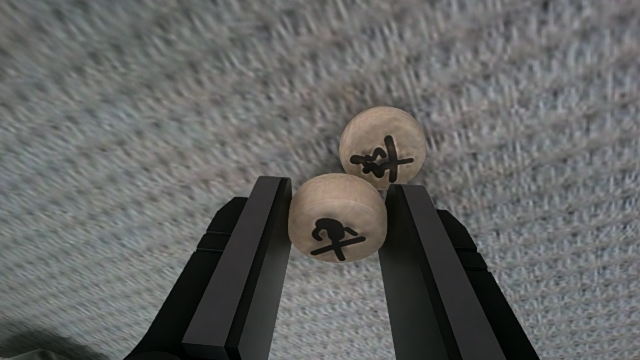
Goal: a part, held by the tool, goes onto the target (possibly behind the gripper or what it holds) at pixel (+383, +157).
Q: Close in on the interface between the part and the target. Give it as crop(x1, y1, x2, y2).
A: crop(230, 20, 490, 280)
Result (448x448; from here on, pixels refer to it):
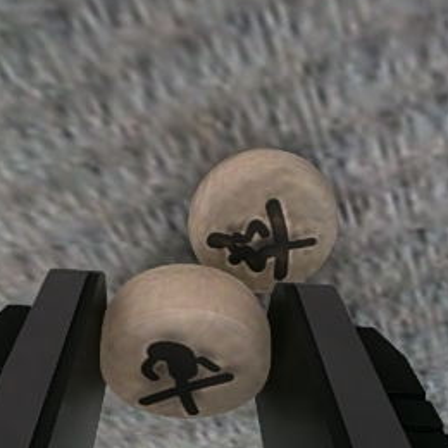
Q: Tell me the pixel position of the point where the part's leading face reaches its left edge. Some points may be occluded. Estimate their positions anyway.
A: x=110, y=325
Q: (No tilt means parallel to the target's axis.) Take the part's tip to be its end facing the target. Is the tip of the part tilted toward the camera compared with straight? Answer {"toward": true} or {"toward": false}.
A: {"toward": true}
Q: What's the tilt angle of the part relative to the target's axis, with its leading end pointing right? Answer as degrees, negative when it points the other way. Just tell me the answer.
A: +2
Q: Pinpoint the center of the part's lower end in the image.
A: x=184, y=318
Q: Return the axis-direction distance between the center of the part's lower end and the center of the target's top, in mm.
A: 11.1
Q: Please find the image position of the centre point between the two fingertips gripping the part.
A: x=185, y=360
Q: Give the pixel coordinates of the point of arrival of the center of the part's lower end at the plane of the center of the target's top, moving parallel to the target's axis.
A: x=185, y=281
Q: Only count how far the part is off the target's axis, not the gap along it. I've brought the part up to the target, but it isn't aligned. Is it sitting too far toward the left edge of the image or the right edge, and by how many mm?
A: The left edge, 14.3 mm
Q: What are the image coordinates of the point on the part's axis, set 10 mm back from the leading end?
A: x=183, y=371
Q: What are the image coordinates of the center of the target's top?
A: x=264, y=236
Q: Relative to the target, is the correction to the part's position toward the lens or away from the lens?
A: Toward the lens
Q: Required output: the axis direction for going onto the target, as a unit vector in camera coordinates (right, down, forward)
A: [0.07, -0.51, 0.86]
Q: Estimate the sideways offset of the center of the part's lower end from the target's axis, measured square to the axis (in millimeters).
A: 15.8
